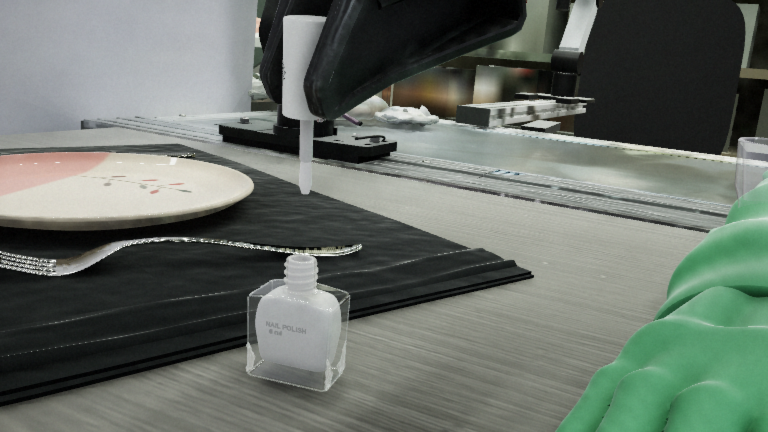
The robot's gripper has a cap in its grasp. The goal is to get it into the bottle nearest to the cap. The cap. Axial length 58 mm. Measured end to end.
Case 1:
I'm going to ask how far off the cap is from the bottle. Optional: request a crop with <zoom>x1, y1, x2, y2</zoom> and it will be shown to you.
<zoom>200, 90, 410, 300</zoom>
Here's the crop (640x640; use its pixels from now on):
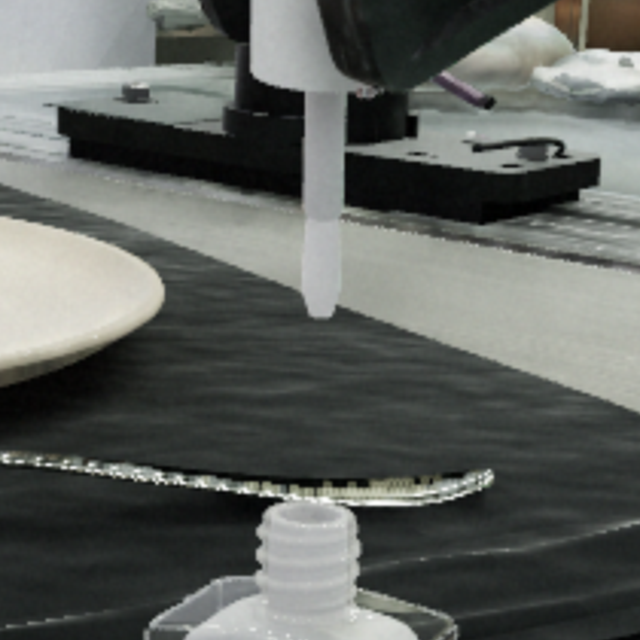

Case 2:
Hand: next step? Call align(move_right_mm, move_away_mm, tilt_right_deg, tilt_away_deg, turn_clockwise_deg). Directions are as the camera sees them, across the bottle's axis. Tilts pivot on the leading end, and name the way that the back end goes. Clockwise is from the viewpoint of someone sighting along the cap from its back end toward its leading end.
align(-0.1, 2.1, 1, 8, 0)

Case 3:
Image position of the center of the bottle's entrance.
[310, 512]

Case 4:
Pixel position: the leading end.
[320, 314]

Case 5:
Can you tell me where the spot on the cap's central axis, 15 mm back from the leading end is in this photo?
[323, 184]

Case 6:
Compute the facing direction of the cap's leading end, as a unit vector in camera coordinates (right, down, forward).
[-0.06, 0.93, 0.36]

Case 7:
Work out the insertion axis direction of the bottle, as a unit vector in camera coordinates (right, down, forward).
[-0.08, 0.97, 0.24]

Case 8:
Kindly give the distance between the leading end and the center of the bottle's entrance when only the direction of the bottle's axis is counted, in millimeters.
24

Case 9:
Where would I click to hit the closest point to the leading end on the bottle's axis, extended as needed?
[320, 310]

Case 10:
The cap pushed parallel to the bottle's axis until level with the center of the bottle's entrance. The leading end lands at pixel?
[310, 518]
